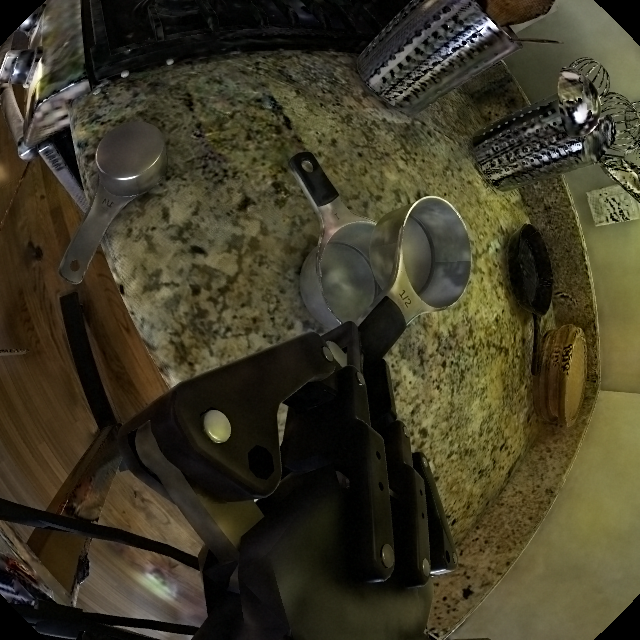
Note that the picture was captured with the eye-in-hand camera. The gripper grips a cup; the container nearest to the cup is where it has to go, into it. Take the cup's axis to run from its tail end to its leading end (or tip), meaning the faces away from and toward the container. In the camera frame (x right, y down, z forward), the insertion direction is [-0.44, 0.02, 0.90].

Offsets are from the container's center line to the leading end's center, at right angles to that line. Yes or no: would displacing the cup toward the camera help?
Yes

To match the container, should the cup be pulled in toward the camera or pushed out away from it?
Pulled in

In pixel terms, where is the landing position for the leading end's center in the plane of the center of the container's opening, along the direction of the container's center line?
(385,261)

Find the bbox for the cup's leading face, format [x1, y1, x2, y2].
[368, 211, 432, 300]

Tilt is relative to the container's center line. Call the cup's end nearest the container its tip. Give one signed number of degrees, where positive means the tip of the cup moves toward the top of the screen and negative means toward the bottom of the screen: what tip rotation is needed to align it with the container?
-8

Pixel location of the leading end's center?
(403,255)

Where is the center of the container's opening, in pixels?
(372,276)

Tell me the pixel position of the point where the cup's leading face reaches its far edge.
(431,248)

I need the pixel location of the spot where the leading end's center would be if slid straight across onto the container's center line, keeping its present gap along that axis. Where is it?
(390,272)

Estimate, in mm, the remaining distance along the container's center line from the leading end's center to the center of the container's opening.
21.0 mm

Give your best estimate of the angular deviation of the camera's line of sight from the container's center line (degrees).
37 degrees

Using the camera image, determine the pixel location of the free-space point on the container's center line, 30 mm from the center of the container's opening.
(399,270)
